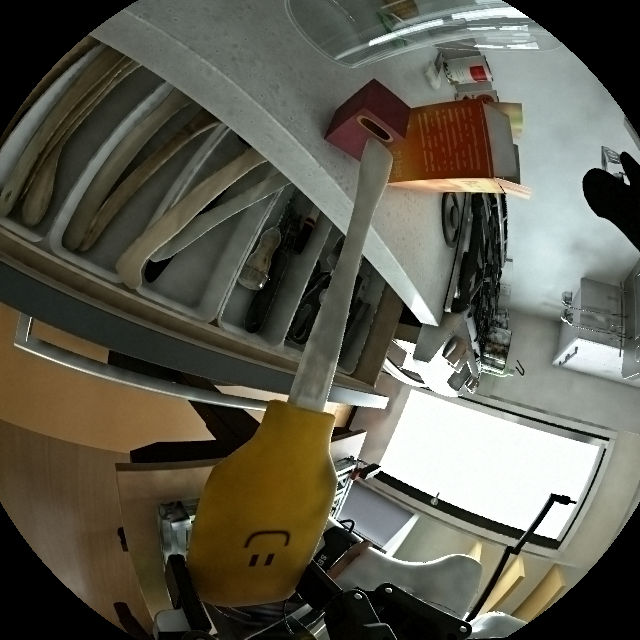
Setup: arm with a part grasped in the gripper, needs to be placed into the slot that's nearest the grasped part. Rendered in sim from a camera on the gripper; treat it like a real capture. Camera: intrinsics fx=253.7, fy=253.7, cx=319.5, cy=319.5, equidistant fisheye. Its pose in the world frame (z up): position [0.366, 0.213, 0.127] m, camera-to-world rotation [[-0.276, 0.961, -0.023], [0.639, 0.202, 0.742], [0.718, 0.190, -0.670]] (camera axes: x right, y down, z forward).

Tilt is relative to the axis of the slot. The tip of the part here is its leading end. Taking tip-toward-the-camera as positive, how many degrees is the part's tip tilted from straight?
-14 degrees
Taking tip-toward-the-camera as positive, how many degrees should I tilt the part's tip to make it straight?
14 degrees
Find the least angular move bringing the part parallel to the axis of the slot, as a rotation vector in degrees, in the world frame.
[0, 9, 11]
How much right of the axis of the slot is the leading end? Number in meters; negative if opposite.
+0.0066
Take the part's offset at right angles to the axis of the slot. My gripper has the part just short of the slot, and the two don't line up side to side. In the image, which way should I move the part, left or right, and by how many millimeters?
Left, 6.6 mm
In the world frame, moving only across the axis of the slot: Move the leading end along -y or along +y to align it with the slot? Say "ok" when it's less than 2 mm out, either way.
-y
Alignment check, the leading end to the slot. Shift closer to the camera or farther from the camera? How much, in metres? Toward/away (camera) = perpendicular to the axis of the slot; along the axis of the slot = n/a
Closer, 0.0070 m
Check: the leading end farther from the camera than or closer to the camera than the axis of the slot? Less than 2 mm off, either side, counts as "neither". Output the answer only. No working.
Farther
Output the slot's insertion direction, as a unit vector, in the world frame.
[-1.00, 0.00, 0.00]
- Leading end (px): (381, 146)
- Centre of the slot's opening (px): (375, 129)
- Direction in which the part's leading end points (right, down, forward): [0.28, -0.92, 0.26]
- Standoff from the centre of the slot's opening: 0.0089 m
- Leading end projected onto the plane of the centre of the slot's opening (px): (383, 138)
